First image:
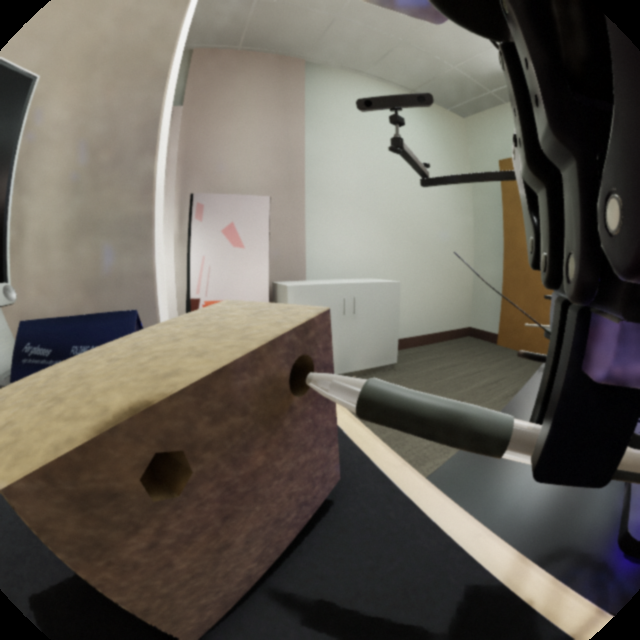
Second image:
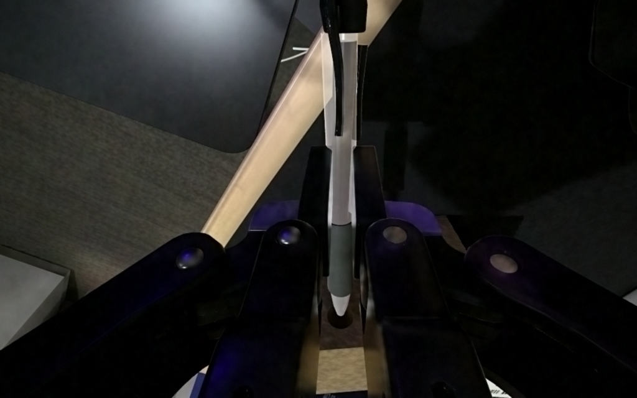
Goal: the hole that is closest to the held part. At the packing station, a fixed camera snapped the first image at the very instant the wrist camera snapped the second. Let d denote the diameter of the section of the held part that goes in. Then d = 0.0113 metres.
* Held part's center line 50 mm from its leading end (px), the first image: [487, 433]
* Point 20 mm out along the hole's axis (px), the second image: [340, 291]
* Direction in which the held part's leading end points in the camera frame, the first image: [-0.85, -0.20, 0.48]

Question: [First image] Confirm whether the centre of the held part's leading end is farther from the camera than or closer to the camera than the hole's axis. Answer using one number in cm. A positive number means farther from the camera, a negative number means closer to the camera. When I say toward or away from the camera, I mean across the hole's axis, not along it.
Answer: 0.01
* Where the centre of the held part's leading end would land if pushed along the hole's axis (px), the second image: [340, 315]
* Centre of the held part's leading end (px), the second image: [340, 312]
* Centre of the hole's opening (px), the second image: [340, 316]

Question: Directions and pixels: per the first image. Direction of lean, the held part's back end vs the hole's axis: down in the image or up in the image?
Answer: Down

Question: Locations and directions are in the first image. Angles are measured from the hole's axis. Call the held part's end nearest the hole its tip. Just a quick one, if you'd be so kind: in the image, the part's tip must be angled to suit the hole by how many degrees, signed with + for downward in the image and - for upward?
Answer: +6°
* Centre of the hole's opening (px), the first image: [302, 375]
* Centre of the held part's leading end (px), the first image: [309, 378]
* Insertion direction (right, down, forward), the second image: [0.04, 0.78, 0.63]
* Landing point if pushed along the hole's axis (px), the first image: [302, 376]

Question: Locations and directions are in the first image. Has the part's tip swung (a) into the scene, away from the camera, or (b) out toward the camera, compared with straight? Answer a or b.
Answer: b
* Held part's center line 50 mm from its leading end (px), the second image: [341, 228]
